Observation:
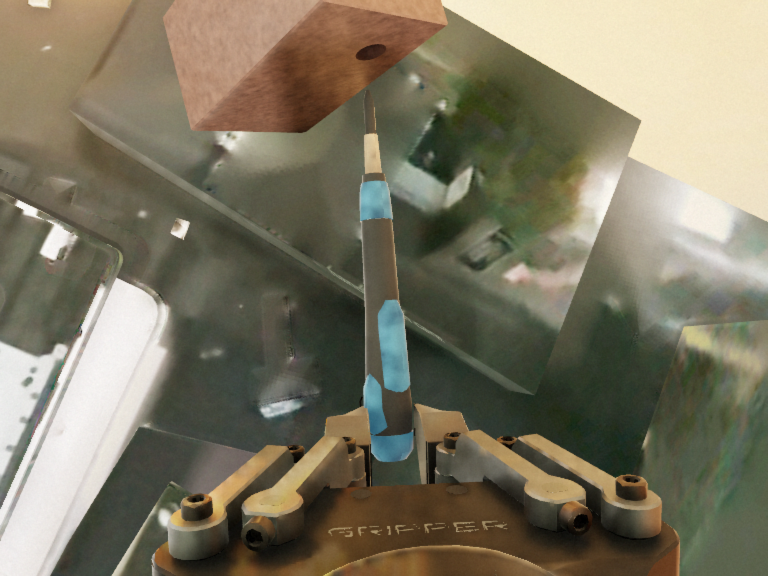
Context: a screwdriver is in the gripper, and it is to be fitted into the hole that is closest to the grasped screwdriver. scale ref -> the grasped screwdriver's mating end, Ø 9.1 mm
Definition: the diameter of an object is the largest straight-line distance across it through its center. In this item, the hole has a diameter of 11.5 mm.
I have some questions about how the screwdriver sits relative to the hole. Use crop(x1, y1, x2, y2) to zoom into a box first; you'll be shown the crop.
crop(280, 10, 460, 190)
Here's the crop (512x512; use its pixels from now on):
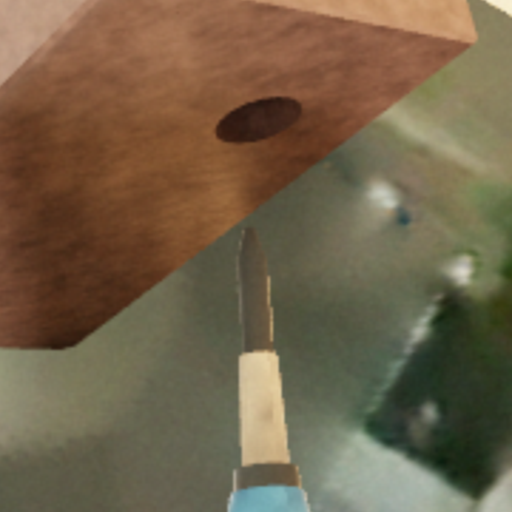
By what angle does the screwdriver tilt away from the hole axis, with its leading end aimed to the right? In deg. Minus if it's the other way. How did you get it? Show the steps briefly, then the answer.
Leading end at (249, 229)
30 mm back along its center line: (265, 469)
If it were straight, that would be at (314, 459)
The difference has a component of 49.4 px to the left
At about 8.18 px/mm, that's 49.4 / 8.18 = 6.0 mm
Its back end leans asin(6.0 / 30) = 12° that way, so its leading end points to the right
Final answer: 12
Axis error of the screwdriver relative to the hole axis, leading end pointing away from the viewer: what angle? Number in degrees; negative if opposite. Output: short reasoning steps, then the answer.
If it were straight, the screwdriver would be seen about 69° from end-on
It's seen about 71° from end-on
Its back end leans 71 - 69 = 2° away from the viewer, so its leading end points toward the viewer
Final answer: -2
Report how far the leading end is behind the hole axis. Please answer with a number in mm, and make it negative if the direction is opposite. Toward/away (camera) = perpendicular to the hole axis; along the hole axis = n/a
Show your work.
Leading end at (249, 229), hole at (258, 120)
Gap along the axis ≈ 16.2 mm
Pushed straight in, it lands at (215, 107)
Its miss has a component of 25.6 px toward the viewer
Scale that way ≈ 3.5 px/mm
Offset = 25.6 / 3.5 = 7.3 mm
Final answer: -7.3
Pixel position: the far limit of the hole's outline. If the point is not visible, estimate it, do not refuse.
(263, 139)
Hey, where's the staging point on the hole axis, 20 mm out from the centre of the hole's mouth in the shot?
(300, 267)
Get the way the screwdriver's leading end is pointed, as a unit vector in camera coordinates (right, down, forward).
[-0.07, -1.00, 0.05]
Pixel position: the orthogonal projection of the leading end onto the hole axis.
(292, 239)
